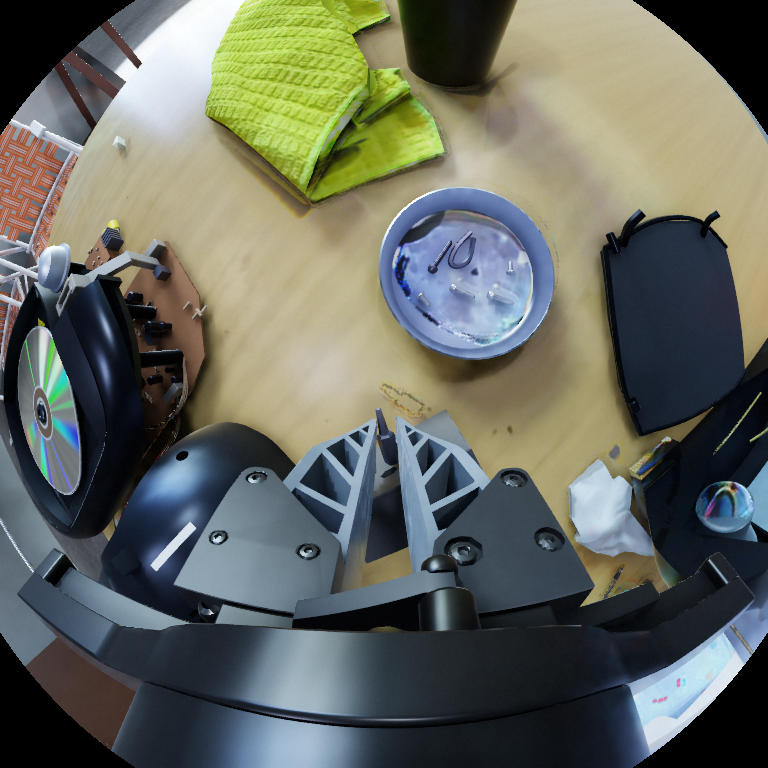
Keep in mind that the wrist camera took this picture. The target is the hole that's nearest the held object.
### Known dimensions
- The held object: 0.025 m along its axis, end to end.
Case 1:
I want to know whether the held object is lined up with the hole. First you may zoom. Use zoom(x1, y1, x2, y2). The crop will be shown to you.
zoom(340, 400, 450, 510)
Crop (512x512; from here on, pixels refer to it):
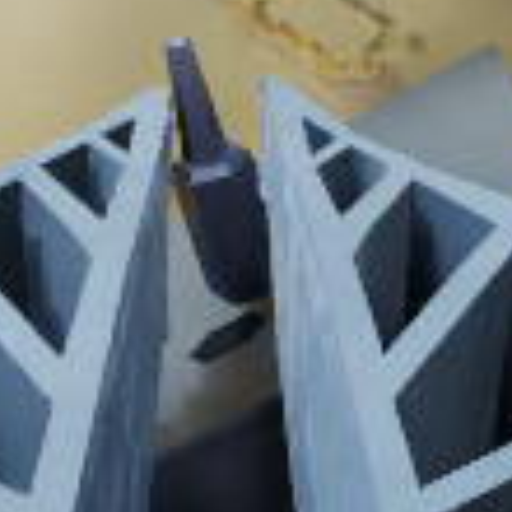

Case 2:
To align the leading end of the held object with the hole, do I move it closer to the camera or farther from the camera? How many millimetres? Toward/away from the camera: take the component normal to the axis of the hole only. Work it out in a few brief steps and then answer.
Leading end at (250, 286), hole at (228, 337)
Gap along the axis ≈ 2.4 mm
Pushed straight in, it lands at (264, 309)
Its miss has a component of 5.2 px farther from the camera
Scale that way ≈ 3.56 px/mm
Offset = 5.2 / 3.56 = 1.5 mm
Final answer: 1.5 mm closer

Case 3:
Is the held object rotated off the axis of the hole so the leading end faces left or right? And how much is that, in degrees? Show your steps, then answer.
Leading end at (250, 286)
20 mm back along its center line: (185, 89)
If it were straight, that would be at (133, 93)
The difference has a component of 45.3 px right
At about 12.01 px/mm, that's 45.3 / 12.01 = 3.8 mm
Its rear end leans asin(3.8 / 20) = 11° that way, so its leading end points left
Final answer: 11 degrees left

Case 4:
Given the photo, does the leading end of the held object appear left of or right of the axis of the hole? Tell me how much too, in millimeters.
4.0 mm right

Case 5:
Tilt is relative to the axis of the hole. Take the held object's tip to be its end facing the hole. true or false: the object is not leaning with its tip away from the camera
false
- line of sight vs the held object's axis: 58 degrees
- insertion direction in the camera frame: [0.50, 0.86, 0.07]
